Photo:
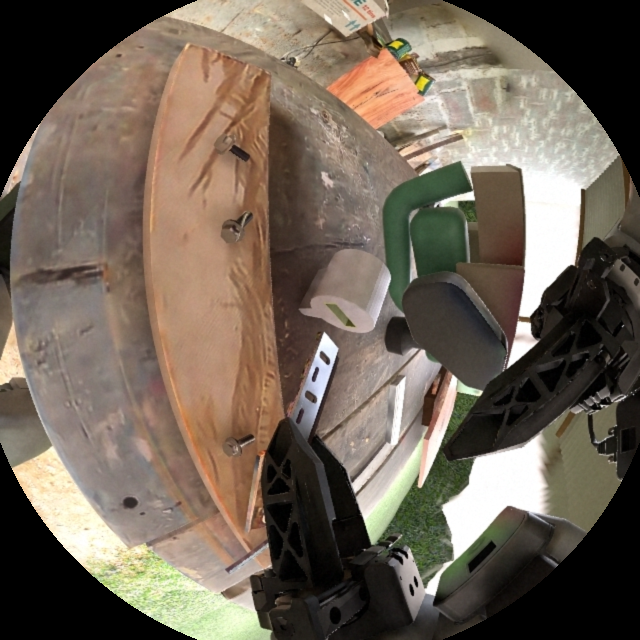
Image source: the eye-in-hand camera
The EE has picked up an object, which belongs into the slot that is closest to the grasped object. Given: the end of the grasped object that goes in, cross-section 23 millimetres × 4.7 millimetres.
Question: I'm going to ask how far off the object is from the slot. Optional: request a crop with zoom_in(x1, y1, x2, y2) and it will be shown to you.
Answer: zoom_in(200, 260, 390, 450)
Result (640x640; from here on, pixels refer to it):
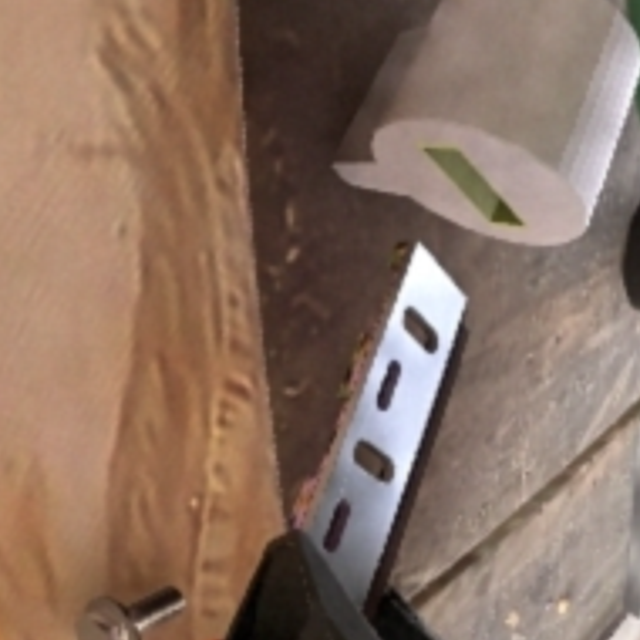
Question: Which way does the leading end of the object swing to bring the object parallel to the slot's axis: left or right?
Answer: right
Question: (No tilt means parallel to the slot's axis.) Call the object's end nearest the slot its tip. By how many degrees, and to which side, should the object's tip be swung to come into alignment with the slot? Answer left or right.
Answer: 4.2 degrees, right
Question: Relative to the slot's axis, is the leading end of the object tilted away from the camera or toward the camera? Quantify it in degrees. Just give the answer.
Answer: away, 12.2 degrees
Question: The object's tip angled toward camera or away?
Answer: away
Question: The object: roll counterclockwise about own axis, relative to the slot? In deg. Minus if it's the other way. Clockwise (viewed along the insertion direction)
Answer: +0.5
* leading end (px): (438, 277)
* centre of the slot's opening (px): (476, 188)
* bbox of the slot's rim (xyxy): [422, 147, 525, 226]
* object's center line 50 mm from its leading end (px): (348, 532)
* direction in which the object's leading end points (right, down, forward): [0.31, -0.78, 0.54]
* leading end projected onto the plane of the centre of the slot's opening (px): (477, 188)
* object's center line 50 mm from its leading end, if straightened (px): (325, 526)
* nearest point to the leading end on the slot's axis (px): (437, 277)
